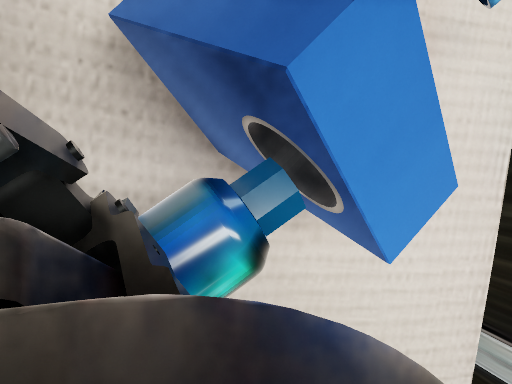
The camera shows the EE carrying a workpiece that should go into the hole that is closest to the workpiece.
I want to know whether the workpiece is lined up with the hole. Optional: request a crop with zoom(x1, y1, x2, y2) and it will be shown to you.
zoom(180, 0, 450, 270)
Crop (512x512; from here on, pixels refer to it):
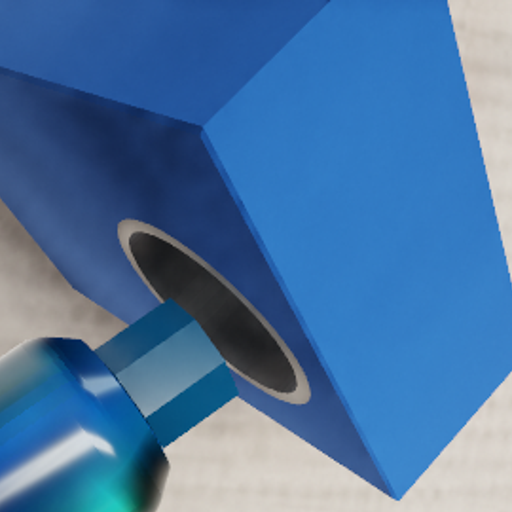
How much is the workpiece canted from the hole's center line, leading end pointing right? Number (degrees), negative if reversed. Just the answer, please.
11
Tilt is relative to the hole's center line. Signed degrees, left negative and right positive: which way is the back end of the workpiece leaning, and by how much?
-11°
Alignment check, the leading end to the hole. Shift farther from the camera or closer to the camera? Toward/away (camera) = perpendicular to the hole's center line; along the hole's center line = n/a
Farther
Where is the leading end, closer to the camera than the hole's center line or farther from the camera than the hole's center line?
Closer
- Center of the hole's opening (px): (210, 315)
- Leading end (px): (201, 349)
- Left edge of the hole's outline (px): (129, 238)
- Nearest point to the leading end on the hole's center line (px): (186, 339)
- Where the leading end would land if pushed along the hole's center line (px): (225, 323)
